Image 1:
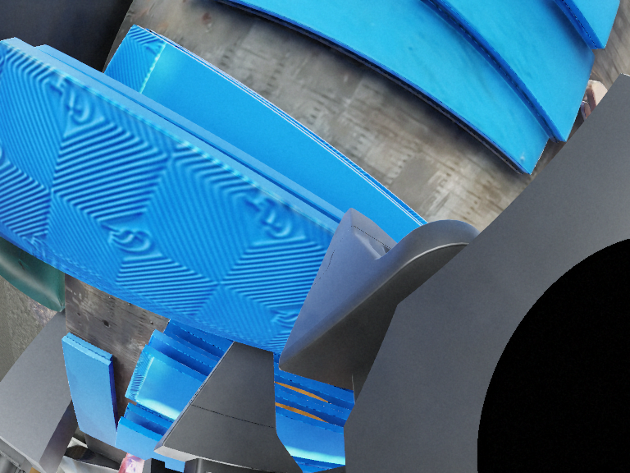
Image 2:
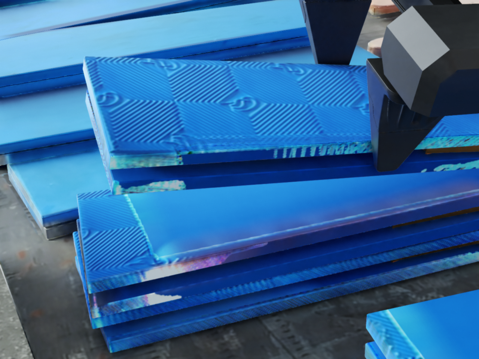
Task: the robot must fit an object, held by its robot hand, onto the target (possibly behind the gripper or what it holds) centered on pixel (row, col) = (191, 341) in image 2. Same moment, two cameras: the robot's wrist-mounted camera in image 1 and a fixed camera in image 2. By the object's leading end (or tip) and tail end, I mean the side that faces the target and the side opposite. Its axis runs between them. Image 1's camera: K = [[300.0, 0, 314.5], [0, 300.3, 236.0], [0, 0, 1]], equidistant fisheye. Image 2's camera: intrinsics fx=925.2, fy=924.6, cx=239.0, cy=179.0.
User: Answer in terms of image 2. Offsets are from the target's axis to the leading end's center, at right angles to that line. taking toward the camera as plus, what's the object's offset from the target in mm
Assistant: +1 mm
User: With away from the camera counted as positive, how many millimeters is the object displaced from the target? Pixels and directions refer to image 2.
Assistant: -1 mm
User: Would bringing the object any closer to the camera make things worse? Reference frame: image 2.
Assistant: Yes
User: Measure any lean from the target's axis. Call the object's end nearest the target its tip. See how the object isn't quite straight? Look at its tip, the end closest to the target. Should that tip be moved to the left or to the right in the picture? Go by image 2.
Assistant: Right
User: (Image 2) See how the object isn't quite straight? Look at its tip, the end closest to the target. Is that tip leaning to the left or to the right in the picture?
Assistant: Left
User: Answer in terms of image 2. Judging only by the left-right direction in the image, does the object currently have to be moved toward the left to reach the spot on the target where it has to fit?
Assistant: Yes
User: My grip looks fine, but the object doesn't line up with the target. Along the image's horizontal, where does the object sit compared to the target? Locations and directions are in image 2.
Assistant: To the right of it.
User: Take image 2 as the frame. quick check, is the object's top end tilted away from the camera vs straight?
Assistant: no
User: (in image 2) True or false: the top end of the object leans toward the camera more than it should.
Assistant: True
